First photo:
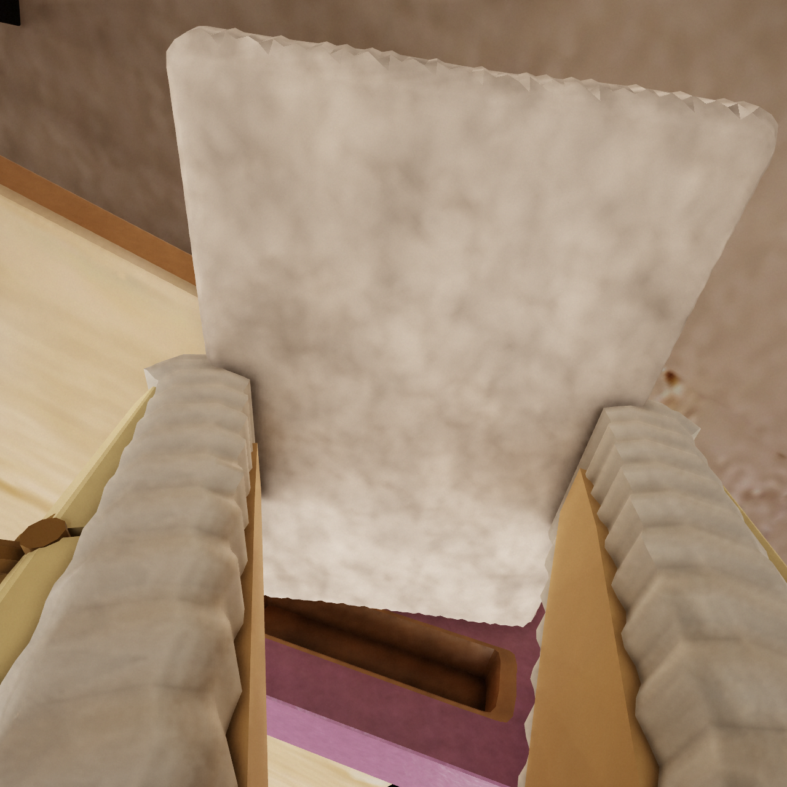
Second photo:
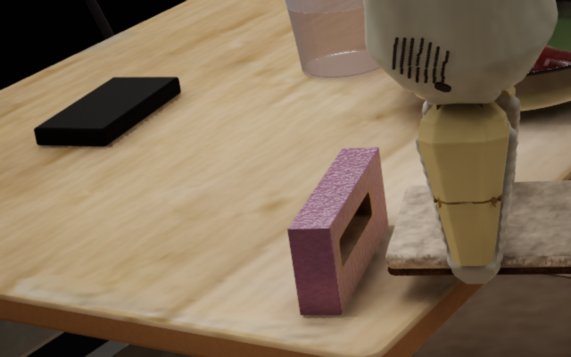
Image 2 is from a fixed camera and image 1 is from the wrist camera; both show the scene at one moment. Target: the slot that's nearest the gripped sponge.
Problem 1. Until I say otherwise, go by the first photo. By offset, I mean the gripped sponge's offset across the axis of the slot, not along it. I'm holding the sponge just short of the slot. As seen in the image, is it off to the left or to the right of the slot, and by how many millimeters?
To the right, 2 mm

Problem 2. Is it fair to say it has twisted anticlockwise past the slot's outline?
Yes
